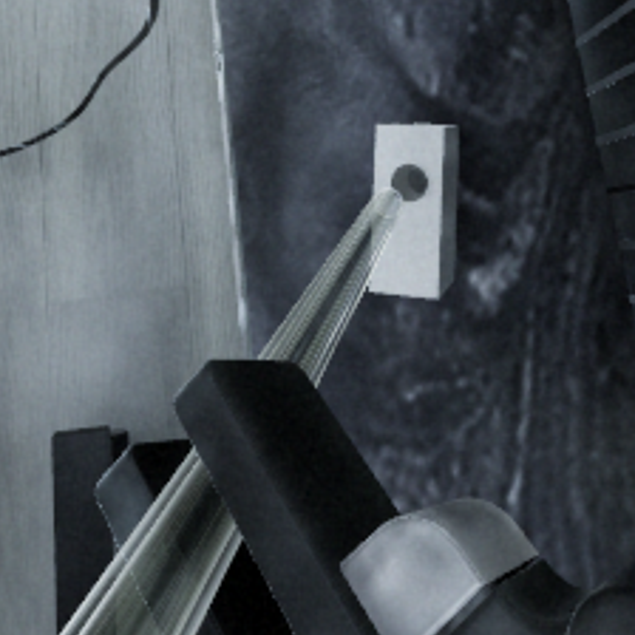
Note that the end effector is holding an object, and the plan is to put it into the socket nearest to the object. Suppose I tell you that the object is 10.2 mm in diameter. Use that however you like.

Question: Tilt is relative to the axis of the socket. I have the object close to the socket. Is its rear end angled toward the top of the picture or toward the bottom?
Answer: Bottom
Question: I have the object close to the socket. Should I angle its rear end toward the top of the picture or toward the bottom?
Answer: Top
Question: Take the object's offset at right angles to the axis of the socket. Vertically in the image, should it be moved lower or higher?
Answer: Higher
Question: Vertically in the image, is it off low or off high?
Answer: Low
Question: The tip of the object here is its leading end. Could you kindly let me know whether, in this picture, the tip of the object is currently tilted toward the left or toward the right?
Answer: The tip is tilted toward the left.
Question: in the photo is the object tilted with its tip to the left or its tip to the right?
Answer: left
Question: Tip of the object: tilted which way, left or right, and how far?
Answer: 6.3° to the left
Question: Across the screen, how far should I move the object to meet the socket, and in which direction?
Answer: 4.8 mm to the right
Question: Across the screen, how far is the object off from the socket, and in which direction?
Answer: 4.8 mm to the left
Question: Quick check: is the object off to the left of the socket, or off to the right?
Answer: It's off to the left.
